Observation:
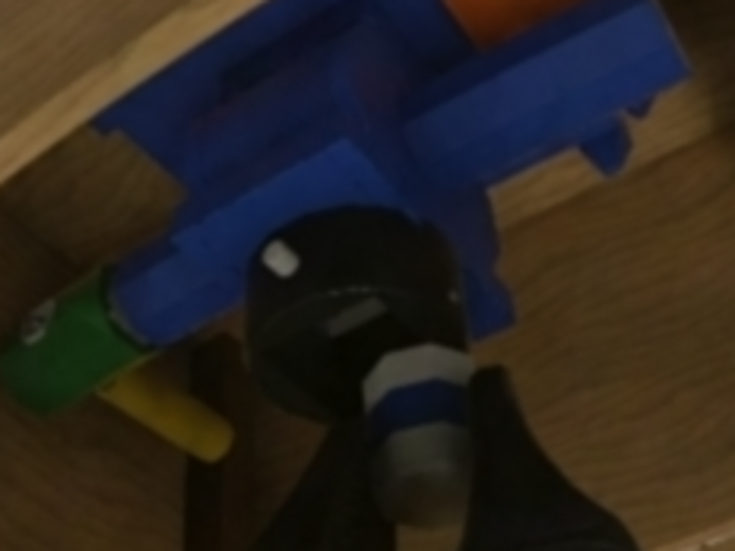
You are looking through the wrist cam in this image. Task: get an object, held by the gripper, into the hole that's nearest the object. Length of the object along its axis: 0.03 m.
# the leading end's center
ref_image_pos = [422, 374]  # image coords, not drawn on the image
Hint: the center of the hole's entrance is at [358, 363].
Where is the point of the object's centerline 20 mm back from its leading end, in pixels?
[432, 458]
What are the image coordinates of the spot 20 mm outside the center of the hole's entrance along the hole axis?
[363, 445]
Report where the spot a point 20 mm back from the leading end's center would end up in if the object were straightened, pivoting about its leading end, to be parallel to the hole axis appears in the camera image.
[431, 458]
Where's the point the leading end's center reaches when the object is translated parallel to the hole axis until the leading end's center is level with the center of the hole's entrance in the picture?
[420, 352]
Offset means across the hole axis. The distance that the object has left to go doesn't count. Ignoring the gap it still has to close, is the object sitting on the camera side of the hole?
Yes
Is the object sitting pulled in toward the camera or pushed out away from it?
Pulled in toward the camera, 2 mm.
